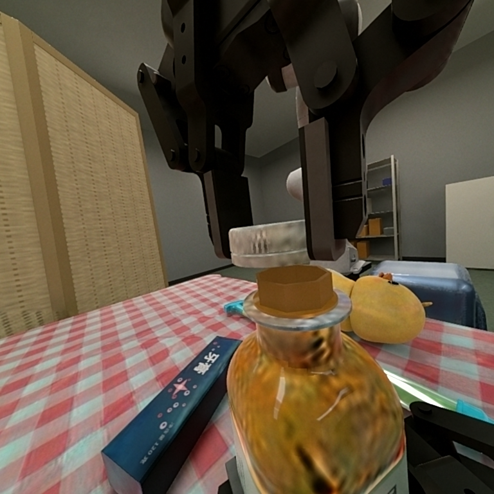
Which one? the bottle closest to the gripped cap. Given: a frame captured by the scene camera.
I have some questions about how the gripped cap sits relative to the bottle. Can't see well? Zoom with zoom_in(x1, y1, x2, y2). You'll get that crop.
zoom_in(180, 140, 370, 330)
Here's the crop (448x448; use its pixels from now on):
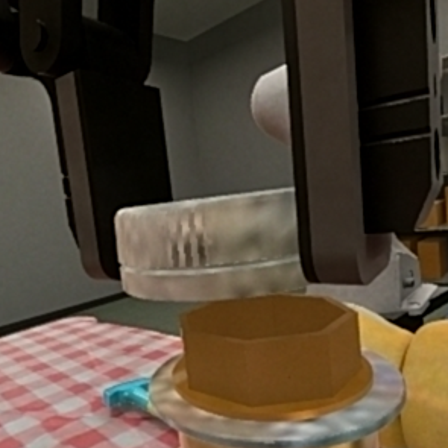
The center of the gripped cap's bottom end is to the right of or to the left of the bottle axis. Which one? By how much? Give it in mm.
Left, 5.1 mm
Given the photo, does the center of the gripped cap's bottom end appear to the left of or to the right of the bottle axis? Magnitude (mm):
Left, 5.1 mm
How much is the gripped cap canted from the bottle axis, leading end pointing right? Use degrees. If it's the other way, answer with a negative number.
0
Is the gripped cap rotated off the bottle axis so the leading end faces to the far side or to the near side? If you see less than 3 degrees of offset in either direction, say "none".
none
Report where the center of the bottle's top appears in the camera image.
(260, 312)
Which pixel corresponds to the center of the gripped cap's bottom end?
(226, 275)
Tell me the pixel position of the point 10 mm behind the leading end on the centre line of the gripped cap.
(219, 217)
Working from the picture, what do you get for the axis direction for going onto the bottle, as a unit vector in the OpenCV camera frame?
[0.13, 0.99, 0.10]
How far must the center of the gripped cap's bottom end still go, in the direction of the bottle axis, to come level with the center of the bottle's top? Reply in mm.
7.2 mm
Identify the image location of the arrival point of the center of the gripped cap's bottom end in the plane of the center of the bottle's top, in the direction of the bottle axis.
(230, 315)
